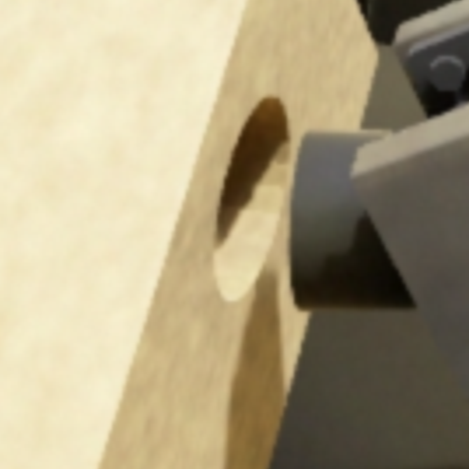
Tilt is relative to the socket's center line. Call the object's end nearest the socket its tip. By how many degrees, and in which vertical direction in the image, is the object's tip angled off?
8.7° down
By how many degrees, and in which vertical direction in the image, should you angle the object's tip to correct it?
8.7° up
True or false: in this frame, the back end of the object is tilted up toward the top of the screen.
True
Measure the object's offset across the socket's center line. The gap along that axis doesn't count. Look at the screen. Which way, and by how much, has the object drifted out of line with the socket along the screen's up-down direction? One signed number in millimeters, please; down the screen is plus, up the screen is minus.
+1.1 mm
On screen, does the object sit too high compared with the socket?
No
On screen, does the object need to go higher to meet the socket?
Yes
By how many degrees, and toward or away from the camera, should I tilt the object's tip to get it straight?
5.1 degrees, away from the camera.
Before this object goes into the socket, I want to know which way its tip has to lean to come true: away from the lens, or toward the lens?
Away from the lens
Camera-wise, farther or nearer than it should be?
Nearer
